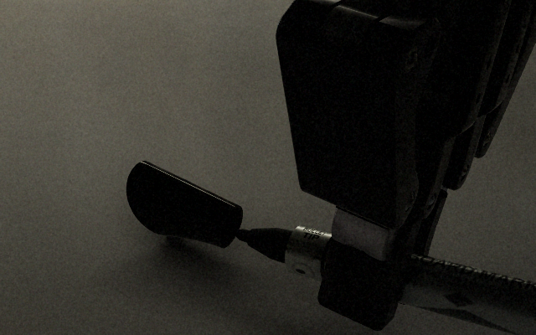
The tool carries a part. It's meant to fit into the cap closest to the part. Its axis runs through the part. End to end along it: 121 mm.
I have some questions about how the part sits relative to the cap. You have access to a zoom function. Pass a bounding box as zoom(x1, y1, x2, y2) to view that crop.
zoom(160, 170, 300, 310)
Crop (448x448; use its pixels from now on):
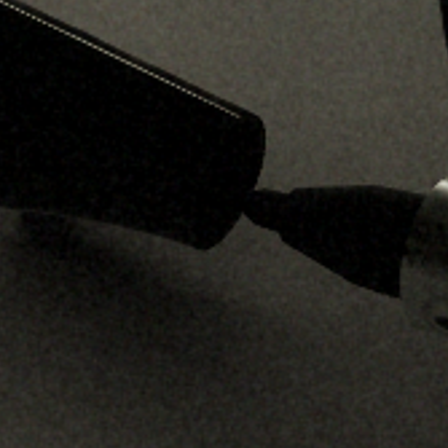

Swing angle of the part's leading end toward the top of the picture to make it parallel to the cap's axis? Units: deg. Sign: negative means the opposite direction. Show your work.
Leading end at (238, 201)
20 mm back along its center line: (406, 244)
If it were straight, that would be at (408, 274)
The difference has a component of 26.8 px toward the top of the picture
At about 10.07 px/mm, that's 26.8 / 10.07 = 2.7 mm
Its tail end leans asin(2.7 / 20) = 8° that way, so its leading end points toward the bottom of the picture
Answer: 8

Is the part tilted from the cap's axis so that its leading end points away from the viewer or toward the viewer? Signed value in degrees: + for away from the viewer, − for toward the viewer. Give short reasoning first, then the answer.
If it were straight, the part would be seen about 68° from end-on
It's seen about 59° from end-on
Its tail end leans 68 - 59 = 9° toward the viewer, so its leading end points away from the viewer
Answer: 9

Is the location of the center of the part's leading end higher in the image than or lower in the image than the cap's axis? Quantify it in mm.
1.3 mm lower

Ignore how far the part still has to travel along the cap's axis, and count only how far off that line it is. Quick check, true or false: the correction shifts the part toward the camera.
False

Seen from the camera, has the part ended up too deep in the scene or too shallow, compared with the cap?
Too shallow
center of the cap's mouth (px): (227, 182)
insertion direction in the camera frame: [-0.86, -0.34, 0.37]
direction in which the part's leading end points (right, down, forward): [-0.85, -0.18, 0.49]
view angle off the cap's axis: 67 degrees
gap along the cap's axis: 3.9 mm
